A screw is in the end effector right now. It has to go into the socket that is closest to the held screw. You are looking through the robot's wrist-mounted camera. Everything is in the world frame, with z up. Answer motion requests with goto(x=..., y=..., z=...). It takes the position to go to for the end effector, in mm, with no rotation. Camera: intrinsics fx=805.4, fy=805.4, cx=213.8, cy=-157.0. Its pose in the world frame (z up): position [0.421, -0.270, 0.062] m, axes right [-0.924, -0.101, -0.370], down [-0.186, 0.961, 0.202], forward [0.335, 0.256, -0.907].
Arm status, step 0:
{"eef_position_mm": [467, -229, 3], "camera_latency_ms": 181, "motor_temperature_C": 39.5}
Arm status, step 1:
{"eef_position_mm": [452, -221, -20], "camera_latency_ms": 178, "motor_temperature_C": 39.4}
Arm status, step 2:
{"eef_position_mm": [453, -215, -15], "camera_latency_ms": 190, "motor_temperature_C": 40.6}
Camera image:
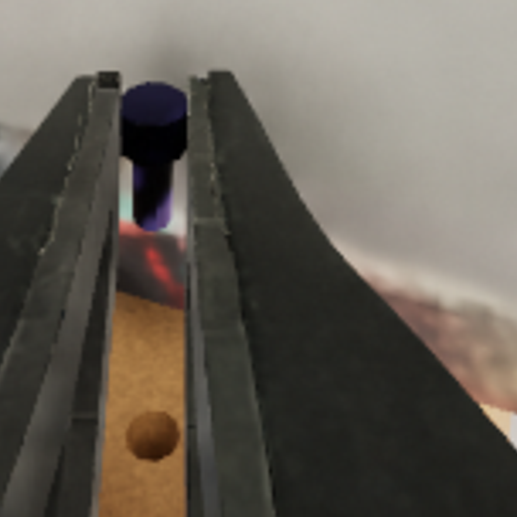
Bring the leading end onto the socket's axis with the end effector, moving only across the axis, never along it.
goto(x=451, y=-215, z=-12)
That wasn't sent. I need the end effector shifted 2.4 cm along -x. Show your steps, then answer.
Now at [453, -215, -15]
Move by [-24, 0, 0]
x: 453 - 24 = 429
y: -215 + 0 = -215
z: -15 + 0 = -15
Answer: goto(x=429, y=-215, z=-15)
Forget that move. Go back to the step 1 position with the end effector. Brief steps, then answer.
Now at [453, -215, -15]
Move by [-1, -6, -5]
x: 453 - 1 = 452
y: -215 - 6 = -221
z: -15 - 5 = -20
Answer: goto(x=452, y=-221, z=-20)
